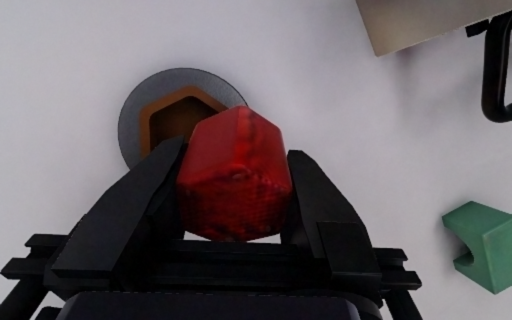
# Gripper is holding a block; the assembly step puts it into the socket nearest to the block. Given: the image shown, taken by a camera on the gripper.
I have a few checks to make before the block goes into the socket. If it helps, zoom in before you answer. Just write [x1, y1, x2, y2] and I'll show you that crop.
[90, 0, 400, 310]
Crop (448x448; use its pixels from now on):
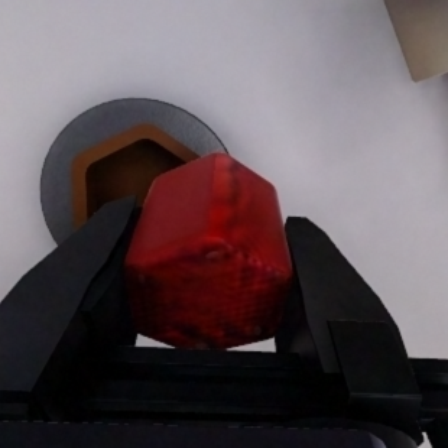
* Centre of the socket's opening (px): [145, 200]
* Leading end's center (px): [214, 210]
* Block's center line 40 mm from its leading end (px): [205, 305]
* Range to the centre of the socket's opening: 12.2 cm
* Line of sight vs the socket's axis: 10°
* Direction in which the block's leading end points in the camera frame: [-0.01, -0.62, 0.79]
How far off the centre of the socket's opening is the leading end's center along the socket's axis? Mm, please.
Unclear when looking along the axis: roughly 9 to 22 mm. A side view would settle it.
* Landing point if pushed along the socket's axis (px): [211, 204]
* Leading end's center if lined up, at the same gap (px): [138, 206]
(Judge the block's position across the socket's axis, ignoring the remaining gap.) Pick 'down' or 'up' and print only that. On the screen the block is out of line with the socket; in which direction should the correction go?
up
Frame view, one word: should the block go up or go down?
up
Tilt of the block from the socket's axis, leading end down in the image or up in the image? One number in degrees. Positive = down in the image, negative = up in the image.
-26
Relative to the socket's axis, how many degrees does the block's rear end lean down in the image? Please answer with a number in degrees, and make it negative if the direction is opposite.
+26
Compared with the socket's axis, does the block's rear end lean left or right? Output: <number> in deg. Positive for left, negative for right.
+7
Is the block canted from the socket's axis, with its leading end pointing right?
Yes
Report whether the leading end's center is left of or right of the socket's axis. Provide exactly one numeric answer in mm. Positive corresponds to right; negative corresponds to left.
+24.7
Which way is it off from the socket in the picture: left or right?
Right
